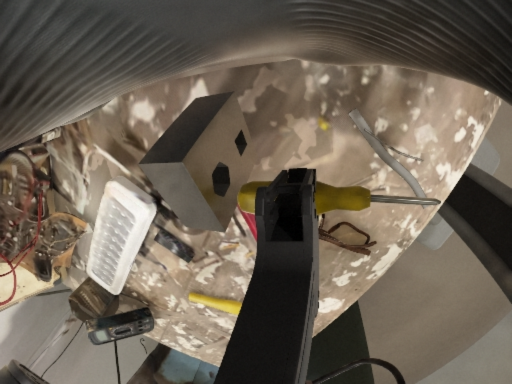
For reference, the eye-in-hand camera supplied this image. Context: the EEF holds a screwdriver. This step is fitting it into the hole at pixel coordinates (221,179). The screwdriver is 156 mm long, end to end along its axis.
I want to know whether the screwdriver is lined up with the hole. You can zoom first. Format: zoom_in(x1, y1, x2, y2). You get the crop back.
zoom_in(210, 100, 410, 300)
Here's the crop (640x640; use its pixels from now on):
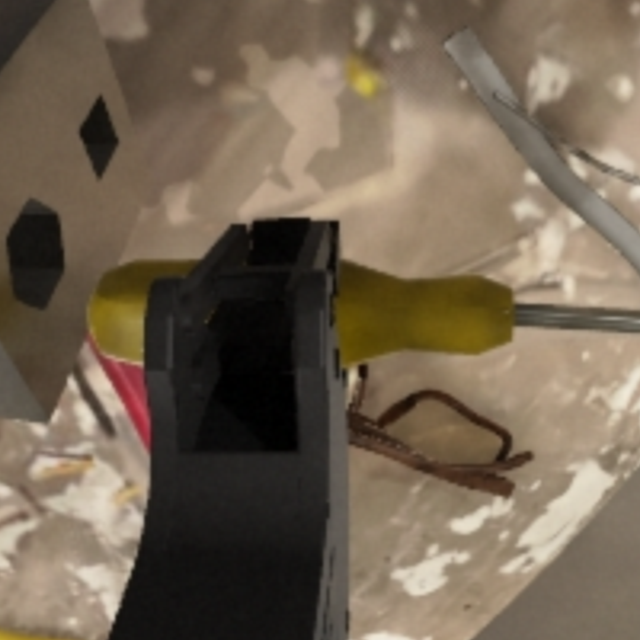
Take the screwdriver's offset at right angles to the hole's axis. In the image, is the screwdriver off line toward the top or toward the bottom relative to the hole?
Toward the bottom
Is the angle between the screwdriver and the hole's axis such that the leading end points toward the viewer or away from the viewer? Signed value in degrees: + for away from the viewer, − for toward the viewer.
-3
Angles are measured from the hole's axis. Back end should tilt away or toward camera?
toward
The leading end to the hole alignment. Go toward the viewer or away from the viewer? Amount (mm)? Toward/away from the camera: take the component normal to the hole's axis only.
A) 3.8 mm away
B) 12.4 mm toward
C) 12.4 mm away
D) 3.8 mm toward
B
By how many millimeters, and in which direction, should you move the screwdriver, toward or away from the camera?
12.4 mm toward the camera
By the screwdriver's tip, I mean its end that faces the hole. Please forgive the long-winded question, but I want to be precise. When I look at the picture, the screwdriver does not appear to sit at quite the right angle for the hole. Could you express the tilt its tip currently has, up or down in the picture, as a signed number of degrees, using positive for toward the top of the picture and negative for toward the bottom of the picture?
-2°
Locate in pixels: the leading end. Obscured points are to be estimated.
(96, 314)
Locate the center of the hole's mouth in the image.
(37, 254)
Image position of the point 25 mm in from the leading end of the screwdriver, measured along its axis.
(194, 315)
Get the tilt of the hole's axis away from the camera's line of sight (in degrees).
59 degrees
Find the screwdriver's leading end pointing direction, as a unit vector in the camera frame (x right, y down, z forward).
[-0.94, 0.00, 0.35]
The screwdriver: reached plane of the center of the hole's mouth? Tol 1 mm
no
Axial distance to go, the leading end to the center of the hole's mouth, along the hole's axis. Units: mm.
10.3 mm
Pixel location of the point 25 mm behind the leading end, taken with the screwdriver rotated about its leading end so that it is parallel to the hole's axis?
(192, 319)
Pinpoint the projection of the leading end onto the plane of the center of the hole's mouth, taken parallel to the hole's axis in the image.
(60, 312)
